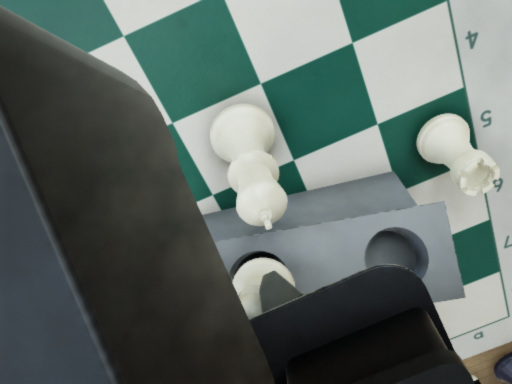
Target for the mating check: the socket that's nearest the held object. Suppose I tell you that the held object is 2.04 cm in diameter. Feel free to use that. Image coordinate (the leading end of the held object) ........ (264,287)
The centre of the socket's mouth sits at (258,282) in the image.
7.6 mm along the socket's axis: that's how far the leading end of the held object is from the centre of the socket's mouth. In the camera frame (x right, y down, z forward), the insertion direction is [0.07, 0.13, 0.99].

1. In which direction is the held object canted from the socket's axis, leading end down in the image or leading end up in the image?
Up
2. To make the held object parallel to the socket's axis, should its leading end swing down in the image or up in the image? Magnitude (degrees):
Down, 12°
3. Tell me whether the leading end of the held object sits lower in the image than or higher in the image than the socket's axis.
Lower
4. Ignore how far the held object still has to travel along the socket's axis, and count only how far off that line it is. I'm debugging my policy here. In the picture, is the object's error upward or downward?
Downward
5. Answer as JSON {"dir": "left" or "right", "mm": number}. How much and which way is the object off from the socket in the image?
{"dir": "right", "mm": 2.2}
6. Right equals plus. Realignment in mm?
-2.2 mm
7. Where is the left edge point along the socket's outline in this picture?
(227,282)
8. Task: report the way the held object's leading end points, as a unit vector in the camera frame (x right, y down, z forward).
[0.12, -0.09, 0.99]
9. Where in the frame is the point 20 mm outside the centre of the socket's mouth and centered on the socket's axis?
(254,284)
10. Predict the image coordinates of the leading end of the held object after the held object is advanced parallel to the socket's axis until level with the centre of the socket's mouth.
(265,286)
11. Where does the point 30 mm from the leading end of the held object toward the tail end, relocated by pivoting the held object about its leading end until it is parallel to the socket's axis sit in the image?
(258,292)
